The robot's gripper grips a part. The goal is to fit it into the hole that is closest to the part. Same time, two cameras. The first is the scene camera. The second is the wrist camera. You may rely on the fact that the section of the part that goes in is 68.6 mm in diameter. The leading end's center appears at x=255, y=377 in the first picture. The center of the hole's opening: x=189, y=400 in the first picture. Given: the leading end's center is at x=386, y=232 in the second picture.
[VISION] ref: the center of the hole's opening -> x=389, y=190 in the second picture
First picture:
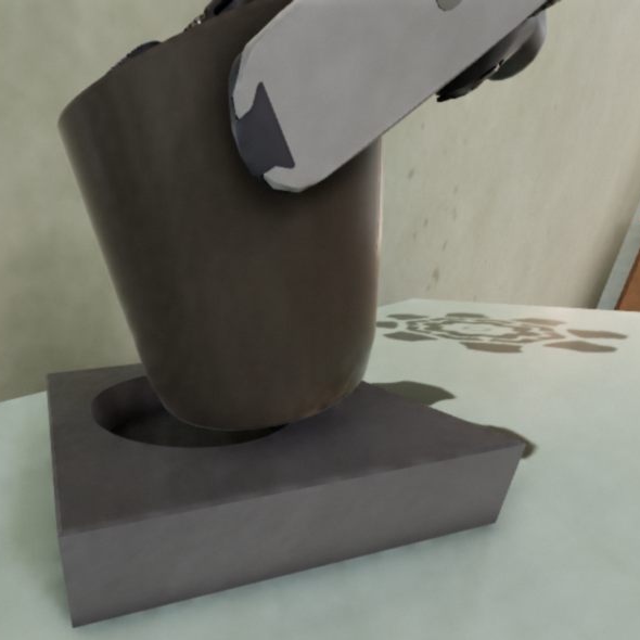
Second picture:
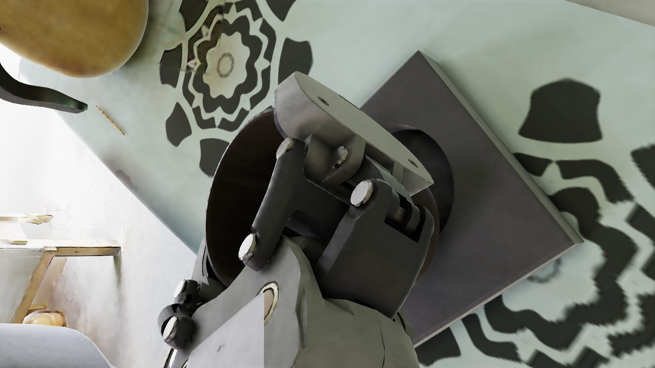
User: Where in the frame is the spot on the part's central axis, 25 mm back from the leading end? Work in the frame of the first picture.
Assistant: x=243, y=303

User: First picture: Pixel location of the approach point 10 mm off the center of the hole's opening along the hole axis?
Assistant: x=189, y=373

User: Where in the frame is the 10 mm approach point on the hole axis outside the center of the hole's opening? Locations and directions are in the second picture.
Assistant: x=379, y=189

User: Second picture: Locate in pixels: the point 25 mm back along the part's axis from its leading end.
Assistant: x=351, y=223

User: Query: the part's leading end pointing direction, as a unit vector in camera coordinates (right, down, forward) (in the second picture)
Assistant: [0.72, 0.25, 0.65]

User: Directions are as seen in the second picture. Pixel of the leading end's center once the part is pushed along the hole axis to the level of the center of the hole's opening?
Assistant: x=395, y=232

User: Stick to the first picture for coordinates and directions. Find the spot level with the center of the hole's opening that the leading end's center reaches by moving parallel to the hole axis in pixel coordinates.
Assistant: x=253, y=403

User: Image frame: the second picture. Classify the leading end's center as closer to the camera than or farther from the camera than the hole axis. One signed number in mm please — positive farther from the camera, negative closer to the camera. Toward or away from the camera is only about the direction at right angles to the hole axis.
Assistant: -4

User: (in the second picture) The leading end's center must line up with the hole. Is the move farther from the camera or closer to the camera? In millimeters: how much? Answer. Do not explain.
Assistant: 4 mm farther

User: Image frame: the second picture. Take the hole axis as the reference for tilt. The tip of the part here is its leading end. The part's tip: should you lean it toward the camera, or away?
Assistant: away

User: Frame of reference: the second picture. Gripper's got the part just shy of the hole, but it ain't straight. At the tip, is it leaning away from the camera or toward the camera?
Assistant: Toward

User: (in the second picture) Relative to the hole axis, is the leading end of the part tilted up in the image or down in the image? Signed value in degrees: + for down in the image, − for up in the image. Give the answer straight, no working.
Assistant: 11
